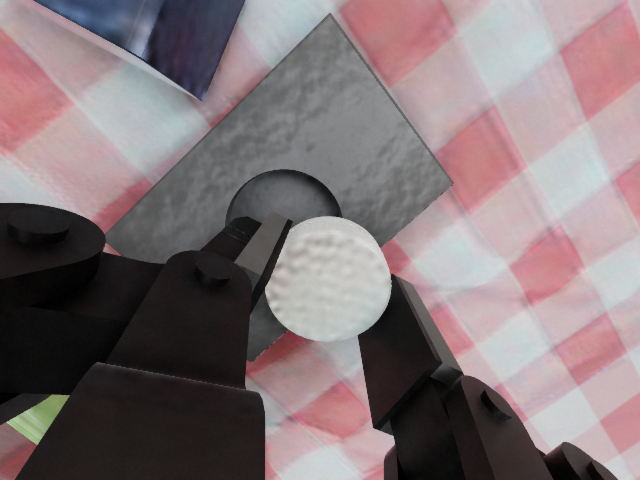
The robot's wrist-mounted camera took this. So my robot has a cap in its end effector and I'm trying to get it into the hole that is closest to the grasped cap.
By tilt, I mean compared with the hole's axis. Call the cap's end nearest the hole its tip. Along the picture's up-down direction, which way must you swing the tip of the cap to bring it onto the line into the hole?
Downward
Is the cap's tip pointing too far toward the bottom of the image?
No
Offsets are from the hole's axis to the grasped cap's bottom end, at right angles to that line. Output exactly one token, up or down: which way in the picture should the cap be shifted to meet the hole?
up
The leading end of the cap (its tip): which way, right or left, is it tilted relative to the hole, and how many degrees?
Right, 7°
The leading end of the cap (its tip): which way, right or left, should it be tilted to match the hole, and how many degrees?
Left, 7°
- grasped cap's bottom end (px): [327, 270]
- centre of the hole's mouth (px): [285, 229]
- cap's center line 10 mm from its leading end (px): [327, 285]
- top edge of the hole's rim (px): [283, 169]
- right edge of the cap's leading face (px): [383, 271]
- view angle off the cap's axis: 26°
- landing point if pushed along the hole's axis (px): [323, 260]
